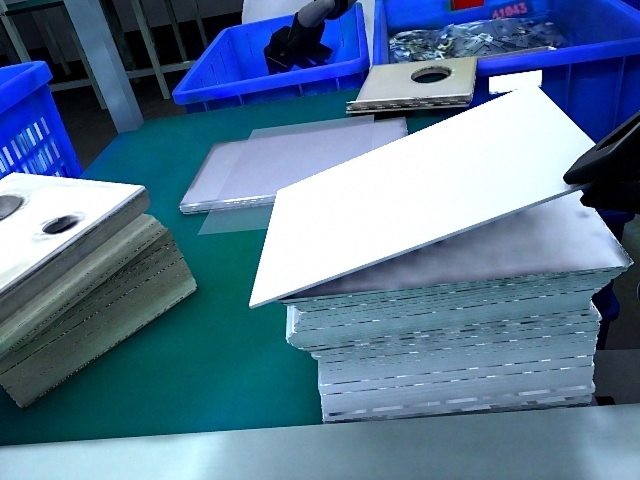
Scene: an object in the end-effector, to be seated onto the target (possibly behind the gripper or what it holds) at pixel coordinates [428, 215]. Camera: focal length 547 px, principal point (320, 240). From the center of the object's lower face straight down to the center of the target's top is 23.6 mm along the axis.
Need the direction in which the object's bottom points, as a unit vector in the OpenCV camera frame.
[0.43, 0.78, 0.46]

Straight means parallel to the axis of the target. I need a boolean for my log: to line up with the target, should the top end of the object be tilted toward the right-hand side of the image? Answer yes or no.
yes

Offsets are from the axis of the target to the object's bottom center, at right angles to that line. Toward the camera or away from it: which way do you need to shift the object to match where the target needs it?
Away

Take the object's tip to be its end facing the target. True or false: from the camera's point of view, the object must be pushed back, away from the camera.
True

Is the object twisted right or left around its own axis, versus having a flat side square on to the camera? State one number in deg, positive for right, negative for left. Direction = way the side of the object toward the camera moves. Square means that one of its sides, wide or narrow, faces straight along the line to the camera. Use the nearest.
-5.5

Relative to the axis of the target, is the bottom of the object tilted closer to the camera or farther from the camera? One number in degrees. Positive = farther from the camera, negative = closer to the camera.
-1.2

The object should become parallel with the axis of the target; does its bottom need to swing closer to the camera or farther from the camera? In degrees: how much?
1.2° farther

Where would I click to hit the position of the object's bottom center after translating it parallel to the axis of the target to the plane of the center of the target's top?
(411, 227)

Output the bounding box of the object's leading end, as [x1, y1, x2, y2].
[250, 85, 623, 310]

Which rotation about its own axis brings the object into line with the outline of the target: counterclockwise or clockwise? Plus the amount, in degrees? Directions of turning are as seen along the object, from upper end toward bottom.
1.4° clockwise

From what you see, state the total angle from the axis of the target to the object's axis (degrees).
15.9
